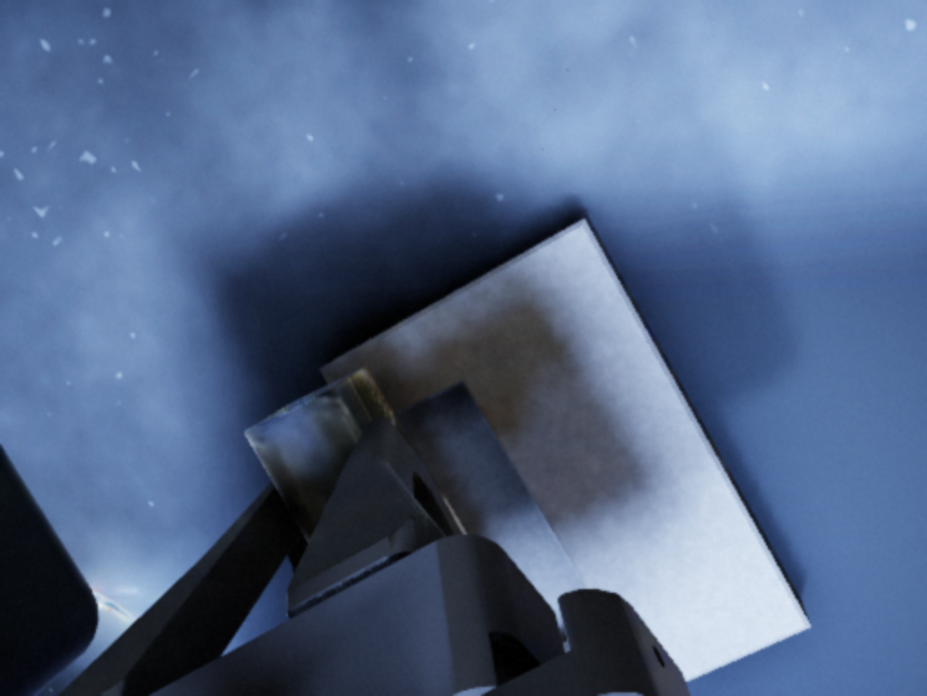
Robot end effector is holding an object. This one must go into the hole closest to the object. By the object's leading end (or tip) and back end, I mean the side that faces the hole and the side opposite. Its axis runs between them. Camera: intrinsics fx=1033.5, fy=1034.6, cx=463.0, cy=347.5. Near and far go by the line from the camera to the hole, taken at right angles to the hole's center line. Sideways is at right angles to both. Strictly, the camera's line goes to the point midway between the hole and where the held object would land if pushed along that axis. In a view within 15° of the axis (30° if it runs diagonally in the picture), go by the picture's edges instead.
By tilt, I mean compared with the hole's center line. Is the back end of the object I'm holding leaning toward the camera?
Yes.
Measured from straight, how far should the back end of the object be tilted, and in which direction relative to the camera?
3°, away from the camera
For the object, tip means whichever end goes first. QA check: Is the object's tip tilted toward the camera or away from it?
The tip is tilted 3° away from the camera.
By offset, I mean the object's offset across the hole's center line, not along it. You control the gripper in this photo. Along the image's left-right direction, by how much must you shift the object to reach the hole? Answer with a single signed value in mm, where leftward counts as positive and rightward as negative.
-19.1 mm
